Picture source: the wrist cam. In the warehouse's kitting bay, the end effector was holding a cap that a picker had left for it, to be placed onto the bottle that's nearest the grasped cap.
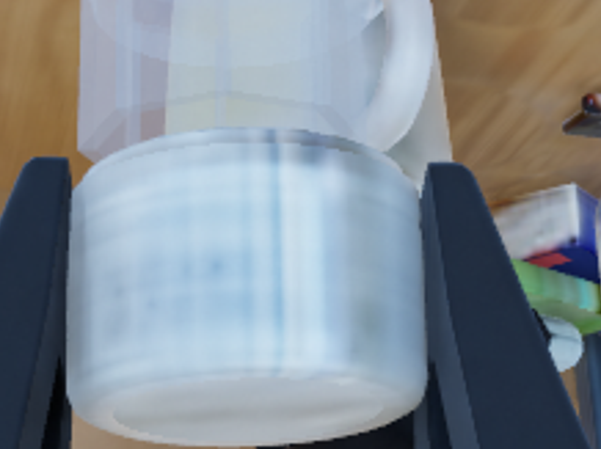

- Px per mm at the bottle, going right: 12.0
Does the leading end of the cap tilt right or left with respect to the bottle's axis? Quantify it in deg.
0 degrees
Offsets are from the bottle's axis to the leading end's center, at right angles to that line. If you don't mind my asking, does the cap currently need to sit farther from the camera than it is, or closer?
closer
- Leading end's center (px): (243, 182)
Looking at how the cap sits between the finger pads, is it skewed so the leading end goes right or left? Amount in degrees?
Left, 2 degrees
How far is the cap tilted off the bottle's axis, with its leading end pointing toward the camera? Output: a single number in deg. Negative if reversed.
+1
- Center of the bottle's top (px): (223, 148)
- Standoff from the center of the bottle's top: 2 mm
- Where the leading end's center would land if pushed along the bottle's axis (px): (242, 155)
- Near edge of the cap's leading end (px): (243, 121)
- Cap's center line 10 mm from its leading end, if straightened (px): (245, 297)
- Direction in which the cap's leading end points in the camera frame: [-0.03, -0.90, 0.44]
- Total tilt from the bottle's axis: 1 degree
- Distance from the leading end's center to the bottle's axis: 2 mm
